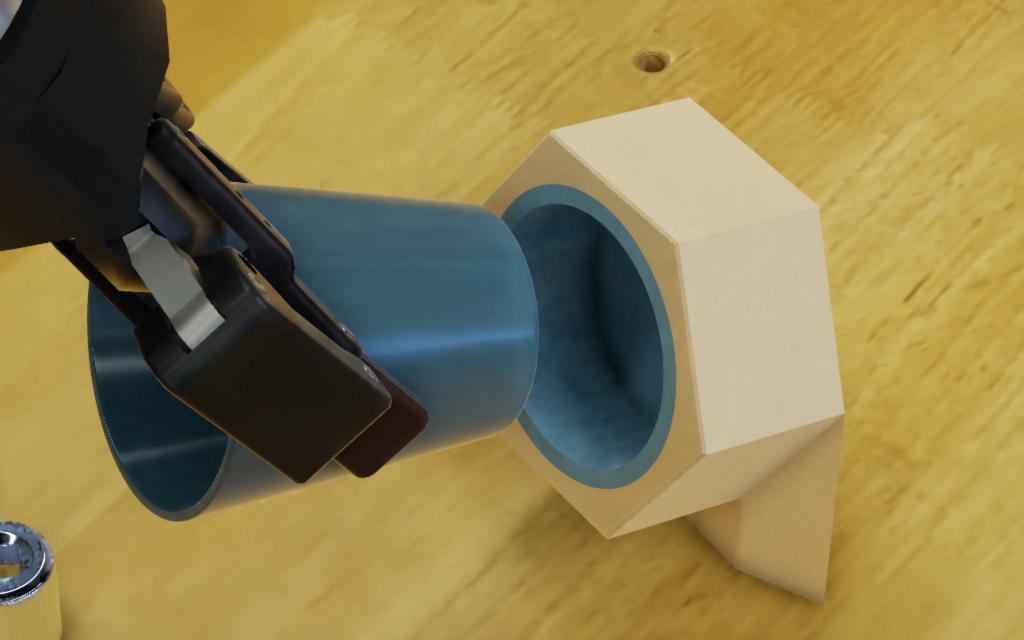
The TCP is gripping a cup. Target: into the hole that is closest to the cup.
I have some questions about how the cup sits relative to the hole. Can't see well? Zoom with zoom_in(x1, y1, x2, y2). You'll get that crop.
zoom_in(280, 30, 890, 640)
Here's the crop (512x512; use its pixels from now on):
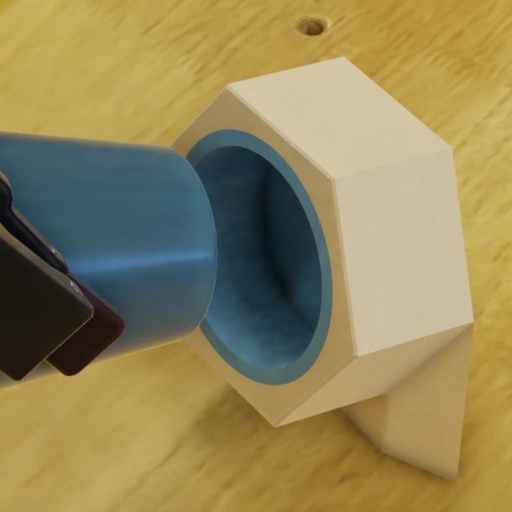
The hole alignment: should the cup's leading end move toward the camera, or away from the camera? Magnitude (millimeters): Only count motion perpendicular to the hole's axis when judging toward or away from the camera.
1.4 mm toward
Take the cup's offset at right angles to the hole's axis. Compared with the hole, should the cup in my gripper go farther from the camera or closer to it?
It should go closer to the camera.
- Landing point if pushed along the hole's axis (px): (237, 224)
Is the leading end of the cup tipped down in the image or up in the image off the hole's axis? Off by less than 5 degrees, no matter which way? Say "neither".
Down
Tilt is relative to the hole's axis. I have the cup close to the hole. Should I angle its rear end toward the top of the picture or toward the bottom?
Bottom
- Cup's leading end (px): (169, 243)
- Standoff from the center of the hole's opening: 24.0 mm
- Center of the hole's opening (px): (249, 257)
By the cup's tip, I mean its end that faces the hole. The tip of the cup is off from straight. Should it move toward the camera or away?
away
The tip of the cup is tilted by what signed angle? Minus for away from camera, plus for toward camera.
+4°
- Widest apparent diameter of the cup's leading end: 196 px
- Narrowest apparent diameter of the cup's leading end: 97 px
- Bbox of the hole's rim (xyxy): [180, 145, 321, 368]
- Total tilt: 9 degrees
